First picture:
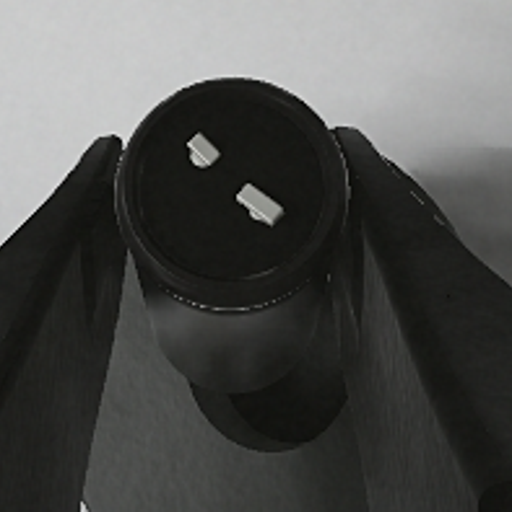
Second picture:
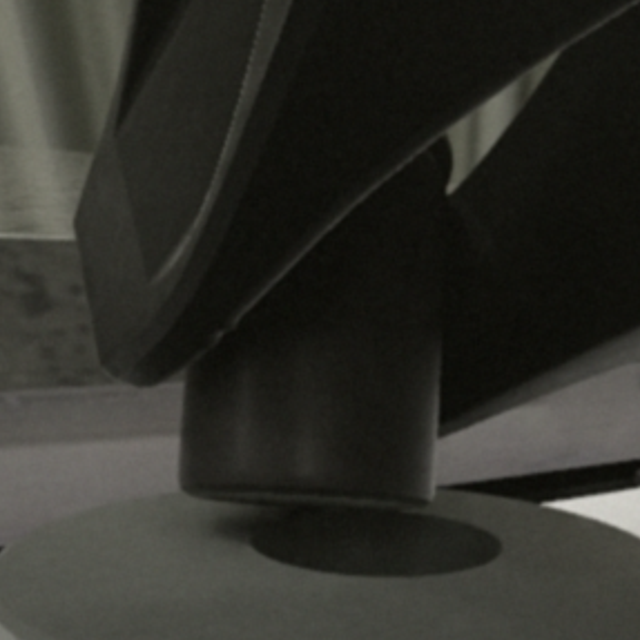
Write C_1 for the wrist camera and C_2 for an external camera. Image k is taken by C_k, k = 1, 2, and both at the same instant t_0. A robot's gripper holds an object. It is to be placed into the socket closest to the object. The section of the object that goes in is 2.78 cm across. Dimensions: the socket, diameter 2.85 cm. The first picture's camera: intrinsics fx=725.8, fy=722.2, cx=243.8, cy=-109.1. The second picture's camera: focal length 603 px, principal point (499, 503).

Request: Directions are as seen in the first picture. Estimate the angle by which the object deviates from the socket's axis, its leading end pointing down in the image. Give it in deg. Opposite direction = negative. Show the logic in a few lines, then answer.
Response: Leading end at (234, 296)
30 mm back along its center line: (232, 221)
If it were straight, that would be at (188, 270)
The difference has a component of 48.3 px up in the image
At about 8.2 px/mm, that's 48.3 / 8.2 = 5.9 mm
Its rear end leans asin(5.9 / 30) = 11° that way, so its leading end points down in the image
=> 11
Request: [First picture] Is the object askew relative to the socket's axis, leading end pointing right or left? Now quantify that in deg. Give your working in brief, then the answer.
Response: Leading end at (234, 296)
30 mm back along its center line: (232, 221)
If it were straight, that would be at (188, 270)
The difference has a component of 41.1 px right
At about 7.31 px/mm, that's 41.1 / 7.31 = 5.6 mm
Its rear end leans asin(5.6 / 30) = 11° that way, so its leading end points left
=> left, 11°
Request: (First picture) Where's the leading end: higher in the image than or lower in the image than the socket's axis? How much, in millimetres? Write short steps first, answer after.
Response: Leading end at (234, 296), socket at (268, 341)
Gap along the axis ≈ 3.4 mm
Pushed straight in, it lands at (238, 298)
Its miss has a component of 43.9 px up in the image
Scale that way ≈ 6.99 px/mm
Offset = 43.9 / 6.99 = 6.3 mm
=> higher, 6.3 mm
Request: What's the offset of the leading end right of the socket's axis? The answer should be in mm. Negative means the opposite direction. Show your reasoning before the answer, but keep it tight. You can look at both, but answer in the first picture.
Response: Leading end at (234, 296), socket at (268, 341)
Gap along the axis ≈ 3.4 mm
Pushed straight in, it lands at (238, 298)
Its miss has a component of 29.8 px left
Scale that way ≈ 5.96 px/mm
Offset = 29.8 / 5.96 = 5.0 mm
=> -5.0
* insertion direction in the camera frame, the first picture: [0.19, 0.56, 0.80]
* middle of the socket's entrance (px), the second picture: (381, 537)
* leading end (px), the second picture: (312, 503)
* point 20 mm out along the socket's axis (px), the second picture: (389, 362)
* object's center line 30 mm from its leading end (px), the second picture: (327, 251)
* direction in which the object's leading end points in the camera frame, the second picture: [-0.04, 1.00, -0.07]
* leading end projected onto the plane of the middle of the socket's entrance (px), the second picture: (311, 532)
